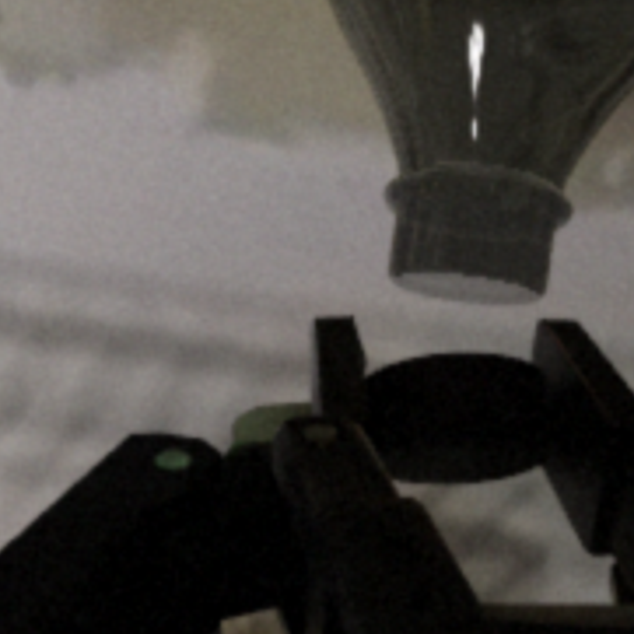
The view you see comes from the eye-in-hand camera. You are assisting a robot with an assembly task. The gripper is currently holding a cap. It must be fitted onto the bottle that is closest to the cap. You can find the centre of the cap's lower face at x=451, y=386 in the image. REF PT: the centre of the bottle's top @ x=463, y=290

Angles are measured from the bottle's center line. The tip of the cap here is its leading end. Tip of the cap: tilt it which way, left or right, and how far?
12° to the right

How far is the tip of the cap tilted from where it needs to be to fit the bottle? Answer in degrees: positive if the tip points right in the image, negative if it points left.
-12°

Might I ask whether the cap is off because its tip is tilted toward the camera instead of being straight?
No

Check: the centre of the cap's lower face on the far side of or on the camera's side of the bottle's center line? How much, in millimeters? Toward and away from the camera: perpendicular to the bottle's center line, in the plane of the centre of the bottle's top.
Hard to tell from this view: somewhere between 2 mm to the far side and 15 mm to the far side. I'd look again from closer, or from another side.
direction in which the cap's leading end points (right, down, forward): [-0.01, -0.93, 0.36]
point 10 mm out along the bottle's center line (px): x=454, y=353

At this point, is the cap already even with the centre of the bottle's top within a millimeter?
no
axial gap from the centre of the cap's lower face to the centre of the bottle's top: 14 mm
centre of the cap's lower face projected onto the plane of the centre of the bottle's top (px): x=464, y=299
